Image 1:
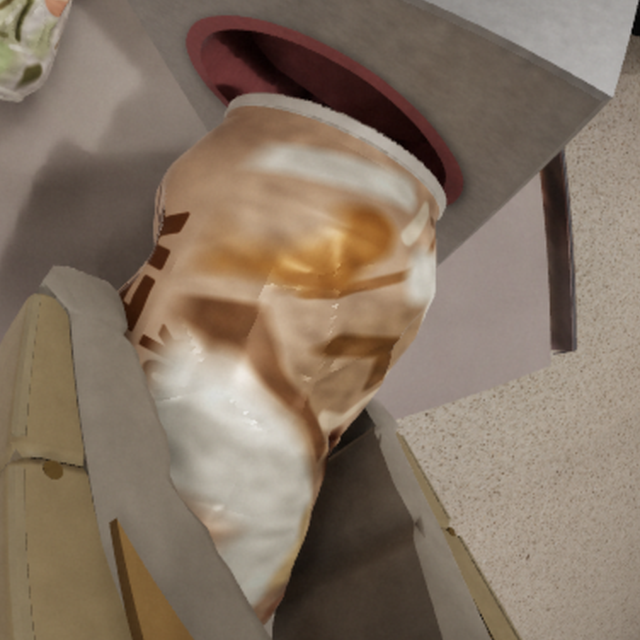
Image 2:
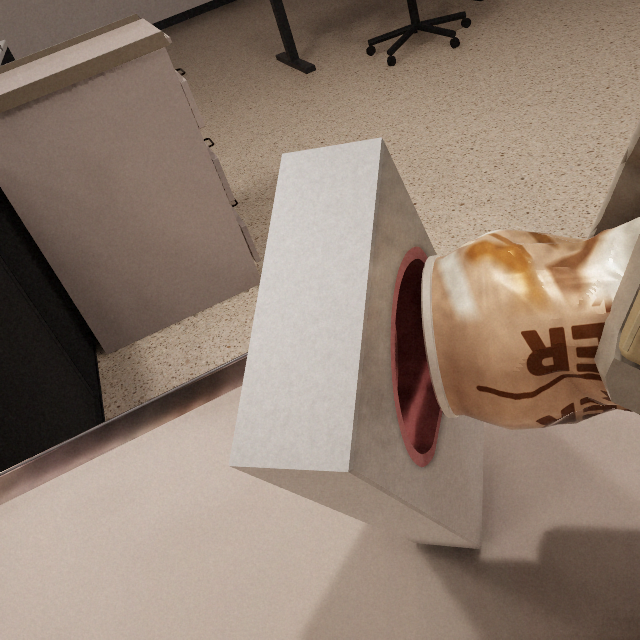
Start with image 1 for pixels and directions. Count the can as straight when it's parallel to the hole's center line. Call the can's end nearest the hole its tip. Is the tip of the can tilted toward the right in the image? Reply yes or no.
no
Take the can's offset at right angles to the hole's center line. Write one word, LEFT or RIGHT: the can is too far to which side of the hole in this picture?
RIGHT
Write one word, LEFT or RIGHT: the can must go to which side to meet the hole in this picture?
LEFT
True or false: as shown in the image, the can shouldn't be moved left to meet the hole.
False
